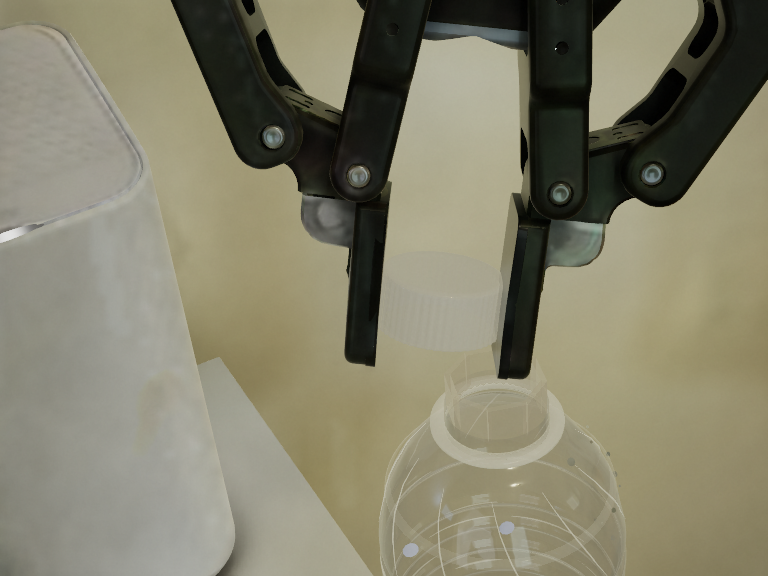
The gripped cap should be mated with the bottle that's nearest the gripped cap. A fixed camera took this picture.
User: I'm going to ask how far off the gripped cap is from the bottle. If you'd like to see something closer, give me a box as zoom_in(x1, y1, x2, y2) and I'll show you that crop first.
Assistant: zoom_in(270, 226, 620, 576)
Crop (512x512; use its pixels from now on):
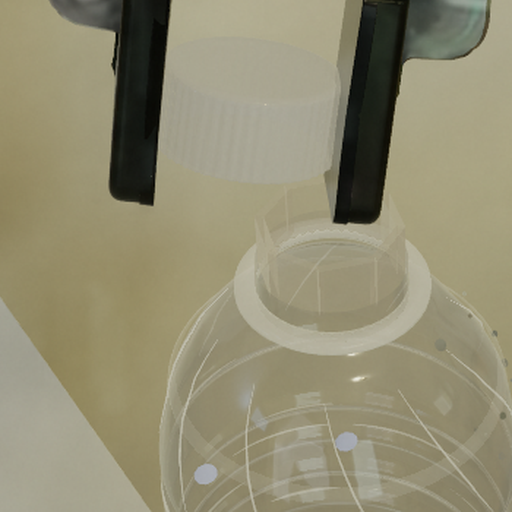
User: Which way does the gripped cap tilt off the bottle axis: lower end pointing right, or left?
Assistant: Left
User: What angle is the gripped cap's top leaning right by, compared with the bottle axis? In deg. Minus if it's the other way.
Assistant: +10
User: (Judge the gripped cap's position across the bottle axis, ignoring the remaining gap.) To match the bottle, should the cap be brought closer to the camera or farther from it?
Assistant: Closer
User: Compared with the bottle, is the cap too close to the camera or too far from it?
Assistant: Too far
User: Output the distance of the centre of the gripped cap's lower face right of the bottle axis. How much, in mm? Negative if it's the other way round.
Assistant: -12.7
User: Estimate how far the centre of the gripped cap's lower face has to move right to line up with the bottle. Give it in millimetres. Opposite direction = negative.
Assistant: +12.7
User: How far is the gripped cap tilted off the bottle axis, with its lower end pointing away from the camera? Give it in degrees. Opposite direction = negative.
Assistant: -14
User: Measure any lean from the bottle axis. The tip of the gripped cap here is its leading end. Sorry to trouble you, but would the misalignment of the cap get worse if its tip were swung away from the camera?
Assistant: No
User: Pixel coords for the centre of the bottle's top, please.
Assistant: (329, 221)
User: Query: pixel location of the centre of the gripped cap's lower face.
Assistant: (244, 145)
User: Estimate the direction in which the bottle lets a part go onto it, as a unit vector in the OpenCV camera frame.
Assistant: [0.09, 0.81, 0.58]
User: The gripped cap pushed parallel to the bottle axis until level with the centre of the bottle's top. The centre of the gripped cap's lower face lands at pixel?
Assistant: (248, 201)
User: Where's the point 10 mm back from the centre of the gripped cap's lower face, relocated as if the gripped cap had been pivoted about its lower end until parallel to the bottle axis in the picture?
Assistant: (240, 94)
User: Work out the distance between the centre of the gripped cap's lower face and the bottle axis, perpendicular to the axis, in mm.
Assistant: 14.2 mm
